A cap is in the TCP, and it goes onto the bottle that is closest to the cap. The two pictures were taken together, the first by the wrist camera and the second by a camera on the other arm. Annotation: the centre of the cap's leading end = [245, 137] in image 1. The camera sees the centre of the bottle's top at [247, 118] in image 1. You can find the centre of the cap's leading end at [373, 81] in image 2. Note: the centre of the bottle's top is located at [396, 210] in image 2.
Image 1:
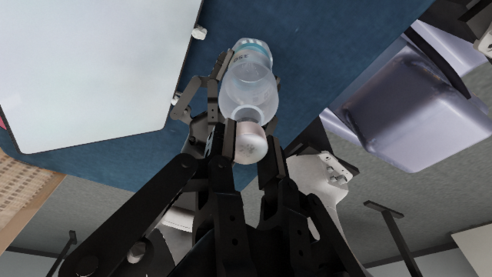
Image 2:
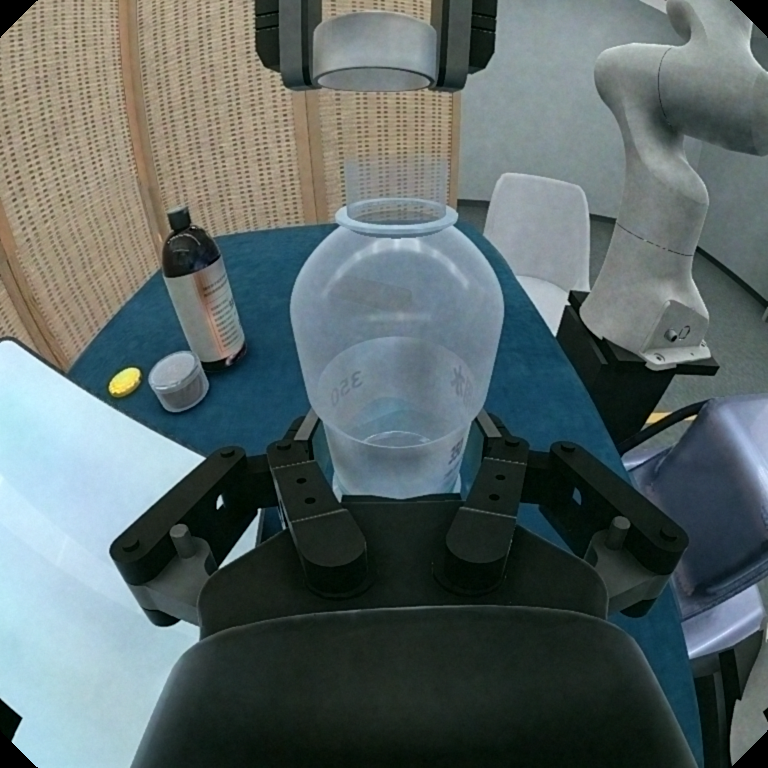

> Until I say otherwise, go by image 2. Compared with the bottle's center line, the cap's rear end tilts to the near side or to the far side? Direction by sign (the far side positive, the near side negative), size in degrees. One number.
+7.7
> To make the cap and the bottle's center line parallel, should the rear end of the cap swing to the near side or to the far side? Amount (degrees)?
7.7° to the near side
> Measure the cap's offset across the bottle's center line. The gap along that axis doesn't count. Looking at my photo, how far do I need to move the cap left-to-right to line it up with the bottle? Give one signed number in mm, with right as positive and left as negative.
+4.8 mm
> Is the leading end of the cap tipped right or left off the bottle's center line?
left
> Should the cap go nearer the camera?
Yes
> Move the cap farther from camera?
No
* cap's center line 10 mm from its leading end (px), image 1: [246, 145]
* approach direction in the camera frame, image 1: [0.04, -0.70, 0.72]
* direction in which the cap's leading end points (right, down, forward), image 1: [-0.07, -0.63, 0.78]
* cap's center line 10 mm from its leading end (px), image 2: [374, 47]
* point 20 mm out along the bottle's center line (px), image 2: [395, 134]
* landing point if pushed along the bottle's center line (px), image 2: [377, 204]
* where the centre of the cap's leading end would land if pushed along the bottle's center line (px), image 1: [247, 110]
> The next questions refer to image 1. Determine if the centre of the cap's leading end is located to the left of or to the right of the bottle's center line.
left
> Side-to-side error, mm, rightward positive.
-0.7 mm
